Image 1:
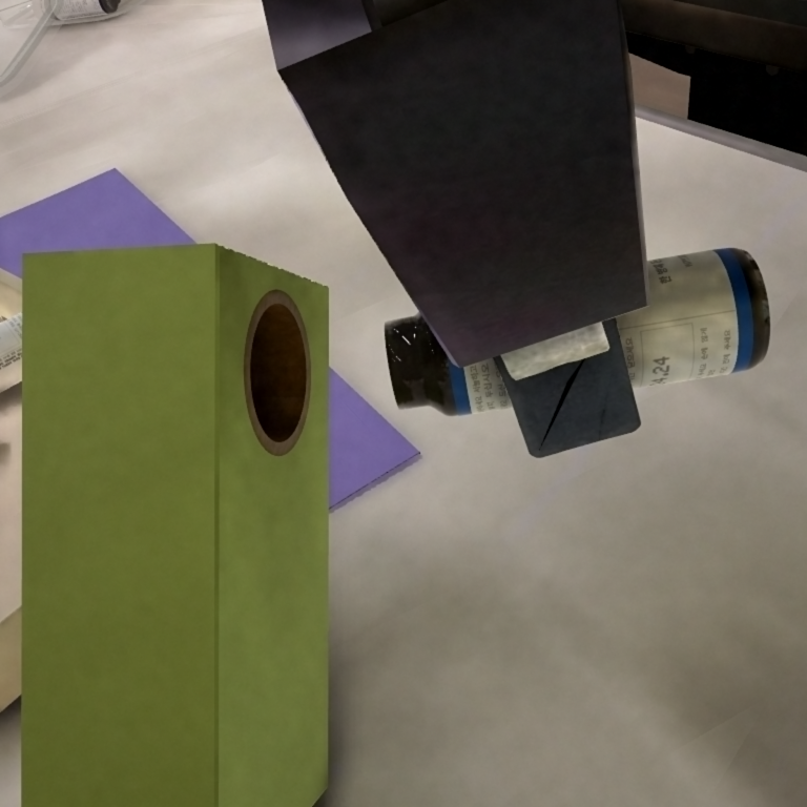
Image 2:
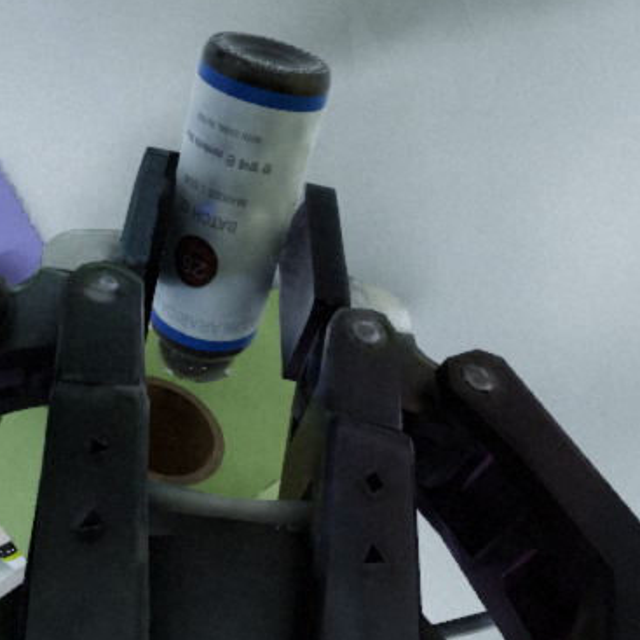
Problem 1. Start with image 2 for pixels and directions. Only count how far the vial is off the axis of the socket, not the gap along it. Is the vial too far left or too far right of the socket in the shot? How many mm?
Left, 1.5 mm
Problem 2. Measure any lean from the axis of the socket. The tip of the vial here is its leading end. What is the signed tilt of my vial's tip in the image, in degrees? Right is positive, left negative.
12°
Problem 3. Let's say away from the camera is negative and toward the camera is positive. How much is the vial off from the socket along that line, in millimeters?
+0.8 mm
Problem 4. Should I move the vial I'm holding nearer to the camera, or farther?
I should move it farther.
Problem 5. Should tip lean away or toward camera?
toward
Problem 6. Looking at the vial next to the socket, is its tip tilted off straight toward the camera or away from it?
Its tip is tilted off away from the camera.
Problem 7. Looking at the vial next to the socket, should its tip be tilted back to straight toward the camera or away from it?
Its tip should be tilted back toward the camera.
